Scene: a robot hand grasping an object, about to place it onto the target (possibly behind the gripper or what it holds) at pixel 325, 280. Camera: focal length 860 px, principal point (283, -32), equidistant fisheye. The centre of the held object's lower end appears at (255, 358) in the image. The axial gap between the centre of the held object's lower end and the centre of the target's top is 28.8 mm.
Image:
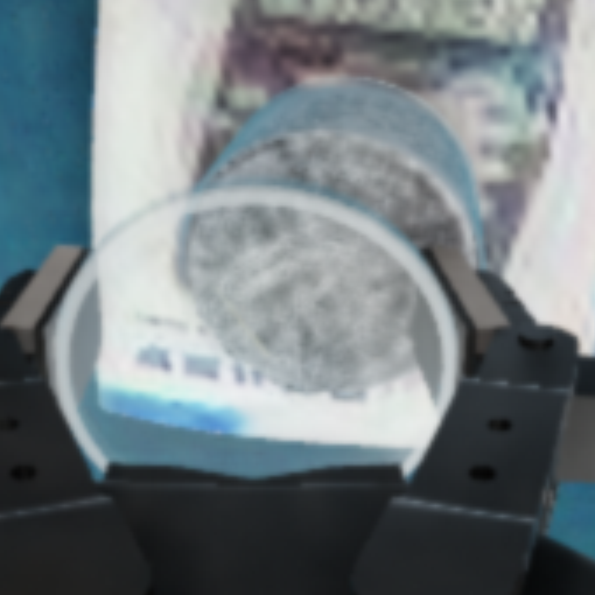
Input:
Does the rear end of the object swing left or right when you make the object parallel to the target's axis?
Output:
left
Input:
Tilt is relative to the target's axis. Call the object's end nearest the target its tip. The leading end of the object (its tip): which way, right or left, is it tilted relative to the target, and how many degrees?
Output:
Left, 9°
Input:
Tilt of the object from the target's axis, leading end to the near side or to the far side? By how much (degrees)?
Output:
far side, 8°
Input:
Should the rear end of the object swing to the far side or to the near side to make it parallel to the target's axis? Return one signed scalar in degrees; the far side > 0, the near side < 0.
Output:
8
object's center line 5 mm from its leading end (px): (255, 373)
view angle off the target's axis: 28°
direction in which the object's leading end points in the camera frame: [-0.02, -0.02, 1.00]
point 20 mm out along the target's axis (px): (309, 335)
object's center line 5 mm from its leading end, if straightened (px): (249, 376)
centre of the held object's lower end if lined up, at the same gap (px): (301, 363)
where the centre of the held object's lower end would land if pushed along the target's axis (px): (287, 276)
